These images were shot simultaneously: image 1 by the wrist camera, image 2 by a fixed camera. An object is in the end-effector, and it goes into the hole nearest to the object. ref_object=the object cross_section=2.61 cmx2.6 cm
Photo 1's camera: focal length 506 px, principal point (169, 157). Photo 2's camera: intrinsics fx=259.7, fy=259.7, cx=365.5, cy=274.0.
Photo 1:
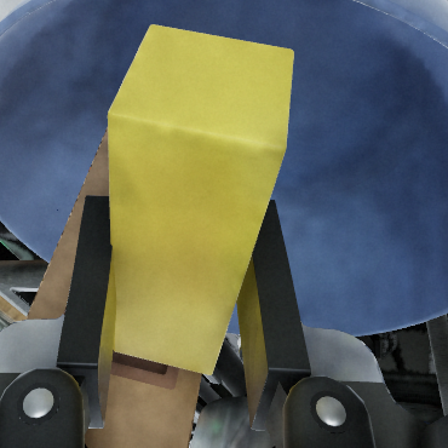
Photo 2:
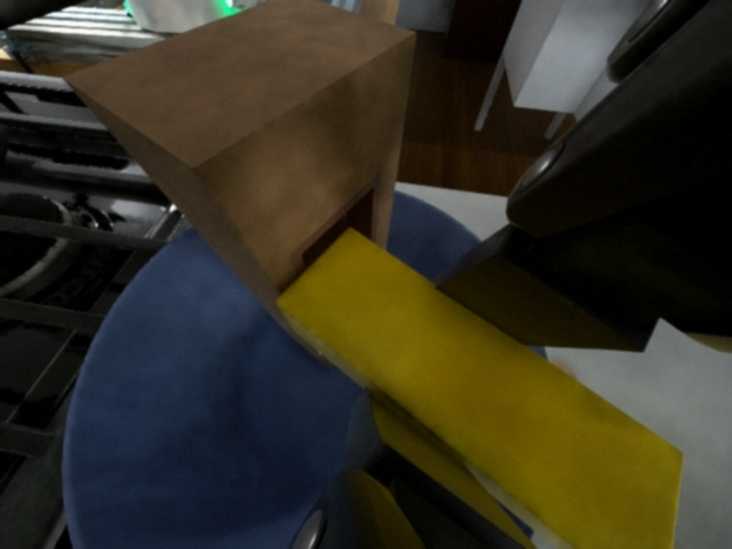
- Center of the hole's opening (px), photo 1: (127, 311)
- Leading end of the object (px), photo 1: (172, 317)
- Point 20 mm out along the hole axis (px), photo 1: (127, 278)
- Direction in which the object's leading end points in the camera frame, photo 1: [-0.07, 0.70, 0.71]
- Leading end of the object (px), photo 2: (319, 283)
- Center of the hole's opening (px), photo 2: (343, 249)
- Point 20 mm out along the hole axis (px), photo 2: (400, 287)
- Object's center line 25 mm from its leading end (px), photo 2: (393, 339)
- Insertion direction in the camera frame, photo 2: [-0.79, -0.54, 0.28]
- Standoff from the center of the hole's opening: 1.5 mm
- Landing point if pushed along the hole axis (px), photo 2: (315, 280)
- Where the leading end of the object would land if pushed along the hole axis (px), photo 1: (172, 320)
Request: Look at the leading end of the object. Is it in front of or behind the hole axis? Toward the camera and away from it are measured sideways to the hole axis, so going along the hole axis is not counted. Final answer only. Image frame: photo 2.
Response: In front
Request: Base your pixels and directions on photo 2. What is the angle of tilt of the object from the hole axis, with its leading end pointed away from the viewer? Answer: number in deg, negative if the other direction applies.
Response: -4.5
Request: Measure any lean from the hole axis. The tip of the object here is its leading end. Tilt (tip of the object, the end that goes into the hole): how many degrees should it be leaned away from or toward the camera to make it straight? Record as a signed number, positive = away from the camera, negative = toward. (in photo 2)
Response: 4.5°
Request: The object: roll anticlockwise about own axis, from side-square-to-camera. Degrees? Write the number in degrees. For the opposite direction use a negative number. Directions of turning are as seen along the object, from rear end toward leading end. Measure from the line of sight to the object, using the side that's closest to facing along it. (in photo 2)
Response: -16.0
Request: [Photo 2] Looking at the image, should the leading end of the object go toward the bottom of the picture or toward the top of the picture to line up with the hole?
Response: Up
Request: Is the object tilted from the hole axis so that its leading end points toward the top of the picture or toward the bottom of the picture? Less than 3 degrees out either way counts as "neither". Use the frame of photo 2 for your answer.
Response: neither
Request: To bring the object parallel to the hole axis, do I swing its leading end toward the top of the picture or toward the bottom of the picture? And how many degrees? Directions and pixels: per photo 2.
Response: 1.3 degrees down
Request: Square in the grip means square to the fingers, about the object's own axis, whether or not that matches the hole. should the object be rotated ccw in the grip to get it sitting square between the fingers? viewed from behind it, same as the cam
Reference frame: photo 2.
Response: yes
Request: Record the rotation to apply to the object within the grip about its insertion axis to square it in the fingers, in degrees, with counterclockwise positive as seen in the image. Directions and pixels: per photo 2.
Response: +12.0°
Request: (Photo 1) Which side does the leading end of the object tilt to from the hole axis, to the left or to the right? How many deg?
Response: 0.4 degrees left
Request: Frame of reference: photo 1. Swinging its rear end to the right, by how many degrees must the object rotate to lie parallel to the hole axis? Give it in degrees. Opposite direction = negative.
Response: -0.4
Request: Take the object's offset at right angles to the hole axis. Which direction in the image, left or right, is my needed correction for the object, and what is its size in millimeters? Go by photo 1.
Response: Left, 12.3 mm
